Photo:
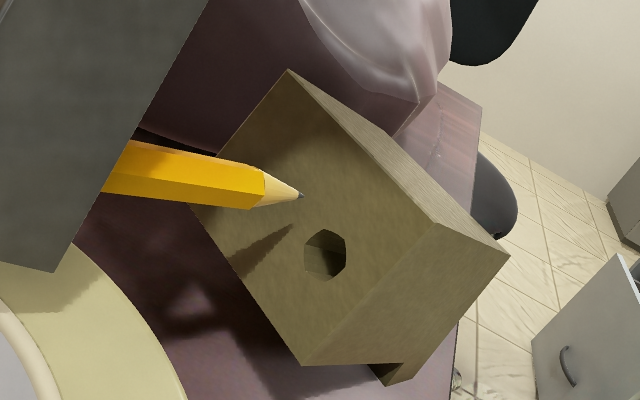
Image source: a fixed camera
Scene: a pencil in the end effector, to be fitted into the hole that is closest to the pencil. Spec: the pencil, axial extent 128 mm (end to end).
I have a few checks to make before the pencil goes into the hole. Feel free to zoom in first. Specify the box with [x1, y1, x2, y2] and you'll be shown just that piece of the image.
[170, 110, 420, 360]
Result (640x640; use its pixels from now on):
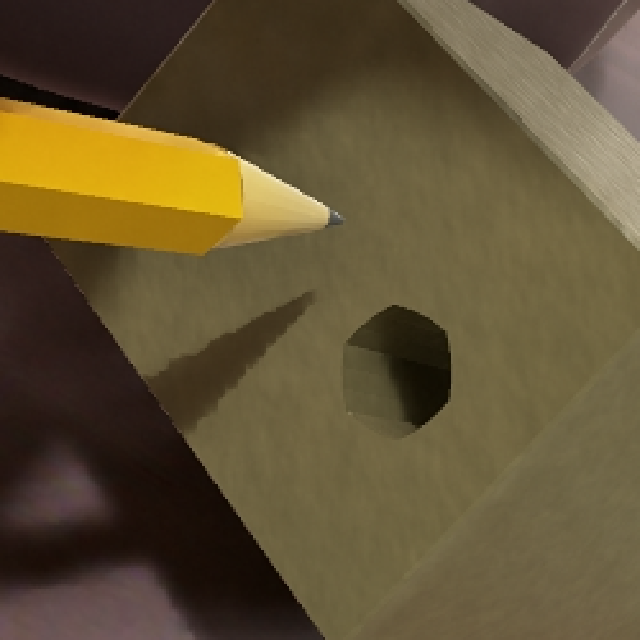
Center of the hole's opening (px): (395, 371)
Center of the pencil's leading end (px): (340, 220)
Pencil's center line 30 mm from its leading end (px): (66, 174)
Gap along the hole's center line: 7.9 mm
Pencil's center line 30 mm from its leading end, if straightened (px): (77, 123)
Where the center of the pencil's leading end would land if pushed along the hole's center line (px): (393, 240)

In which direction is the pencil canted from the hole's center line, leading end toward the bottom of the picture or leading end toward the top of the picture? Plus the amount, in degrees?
Up, 6°

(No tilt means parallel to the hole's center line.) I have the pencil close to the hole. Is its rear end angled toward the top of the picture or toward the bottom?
Bottom

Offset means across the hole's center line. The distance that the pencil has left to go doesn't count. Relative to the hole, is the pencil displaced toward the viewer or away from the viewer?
Away from the viewer

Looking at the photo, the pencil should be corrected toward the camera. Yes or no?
Yes
